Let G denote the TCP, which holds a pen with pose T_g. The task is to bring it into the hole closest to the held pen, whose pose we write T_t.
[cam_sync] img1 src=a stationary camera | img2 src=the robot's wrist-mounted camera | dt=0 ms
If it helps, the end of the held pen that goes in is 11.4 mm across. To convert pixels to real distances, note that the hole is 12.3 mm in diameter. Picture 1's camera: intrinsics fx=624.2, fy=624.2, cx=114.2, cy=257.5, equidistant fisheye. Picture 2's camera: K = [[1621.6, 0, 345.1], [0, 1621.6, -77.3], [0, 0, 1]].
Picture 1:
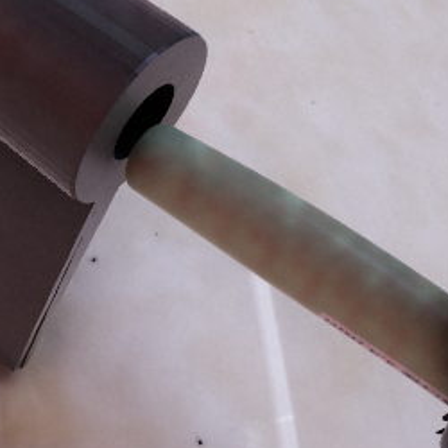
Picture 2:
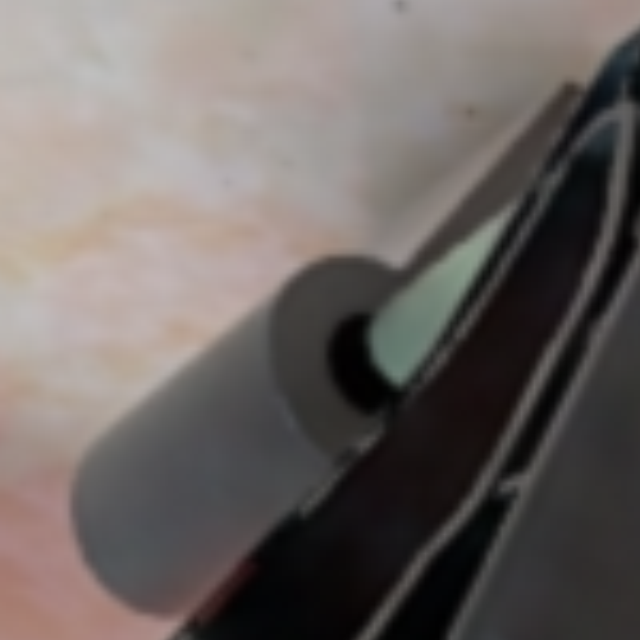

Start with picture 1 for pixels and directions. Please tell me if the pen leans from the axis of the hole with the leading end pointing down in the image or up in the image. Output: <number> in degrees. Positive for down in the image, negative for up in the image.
6
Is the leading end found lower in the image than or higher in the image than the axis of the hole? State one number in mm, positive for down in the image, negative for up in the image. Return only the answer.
3.3
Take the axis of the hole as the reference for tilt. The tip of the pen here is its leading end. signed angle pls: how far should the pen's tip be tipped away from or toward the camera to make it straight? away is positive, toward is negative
-3°
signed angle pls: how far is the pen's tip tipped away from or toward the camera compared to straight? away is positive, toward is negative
+3°
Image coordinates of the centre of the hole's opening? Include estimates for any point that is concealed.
(144, 122)
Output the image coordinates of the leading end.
(141, 151)
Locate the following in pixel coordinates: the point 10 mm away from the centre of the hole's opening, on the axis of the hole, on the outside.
(205, 168)
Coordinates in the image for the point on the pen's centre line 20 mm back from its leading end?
(271, 232)
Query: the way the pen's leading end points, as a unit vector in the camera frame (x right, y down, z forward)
[-0.80, -0.54, 0.27]
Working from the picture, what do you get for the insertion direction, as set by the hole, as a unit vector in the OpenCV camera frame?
[-0.75, -0.63, 0.20]
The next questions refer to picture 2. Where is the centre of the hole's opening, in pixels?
(374, 365)
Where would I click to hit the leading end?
(402, 348)
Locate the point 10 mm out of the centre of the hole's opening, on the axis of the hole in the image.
(423, 331)
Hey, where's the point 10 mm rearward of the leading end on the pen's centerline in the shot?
(445, 319)
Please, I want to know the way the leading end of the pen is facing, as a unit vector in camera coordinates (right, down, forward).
[-0.44, 0.50, 0.74]
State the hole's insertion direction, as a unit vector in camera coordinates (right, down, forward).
[-0.51, 0.55, 0.66]
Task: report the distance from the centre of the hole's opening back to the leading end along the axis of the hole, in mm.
1.7
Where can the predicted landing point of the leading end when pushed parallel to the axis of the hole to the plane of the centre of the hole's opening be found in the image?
(394, 353)
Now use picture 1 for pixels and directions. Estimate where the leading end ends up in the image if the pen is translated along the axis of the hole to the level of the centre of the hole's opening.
(131, 143)
